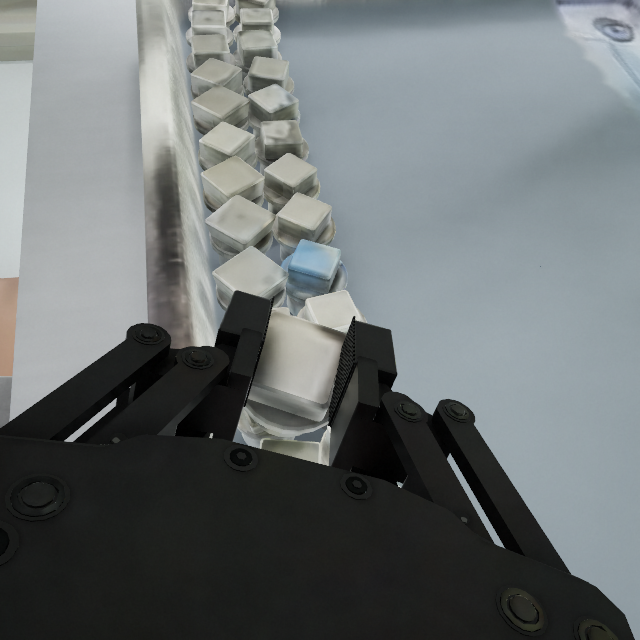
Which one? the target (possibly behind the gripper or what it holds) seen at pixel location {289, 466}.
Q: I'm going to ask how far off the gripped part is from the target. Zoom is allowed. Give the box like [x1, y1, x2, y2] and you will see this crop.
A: [150, 280, 430, 560]
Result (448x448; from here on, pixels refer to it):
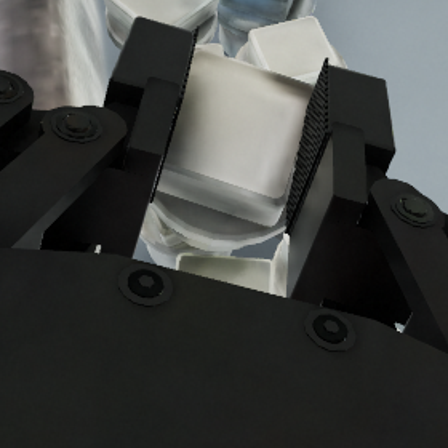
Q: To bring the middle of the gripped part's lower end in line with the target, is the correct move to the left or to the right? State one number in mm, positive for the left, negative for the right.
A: -2.7
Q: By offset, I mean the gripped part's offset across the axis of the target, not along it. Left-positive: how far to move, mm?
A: -2.7 mm
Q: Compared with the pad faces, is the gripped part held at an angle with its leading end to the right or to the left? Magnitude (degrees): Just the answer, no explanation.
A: right, 3°
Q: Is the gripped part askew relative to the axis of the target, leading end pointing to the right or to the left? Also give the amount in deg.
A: left, 4°
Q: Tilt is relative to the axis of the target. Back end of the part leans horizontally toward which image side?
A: Right
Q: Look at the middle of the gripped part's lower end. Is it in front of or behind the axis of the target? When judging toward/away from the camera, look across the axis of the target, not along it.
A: behind
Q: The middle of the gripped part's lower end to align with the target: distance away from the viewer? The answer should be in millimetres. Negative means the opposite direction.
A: -4.6
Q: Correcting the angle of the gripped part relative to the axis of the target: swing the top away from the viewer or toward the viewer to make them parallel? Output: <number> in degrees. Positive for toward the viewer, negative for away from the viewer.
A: -9
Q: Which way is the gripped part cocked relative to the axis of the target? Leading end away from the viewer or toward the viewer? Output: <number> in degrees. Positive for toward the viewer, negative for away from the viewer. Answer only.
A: -9
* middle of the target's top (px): [223, 299]
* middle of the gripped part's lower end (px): [216, 194]
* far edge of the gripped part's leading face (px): [222, 139]
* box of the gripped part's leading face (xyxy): [155, 139, 276, 253]
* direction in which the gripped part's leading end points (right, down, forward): [-0.15, 0.47, 0.87]
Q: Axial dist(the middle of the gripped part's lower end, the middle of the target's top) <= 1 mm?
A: no
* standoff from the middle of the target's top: 29.3 mm
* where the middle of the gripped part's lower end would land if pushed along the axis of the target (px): [210, 274]
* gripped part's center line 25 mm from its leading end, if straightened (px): [223, 105]
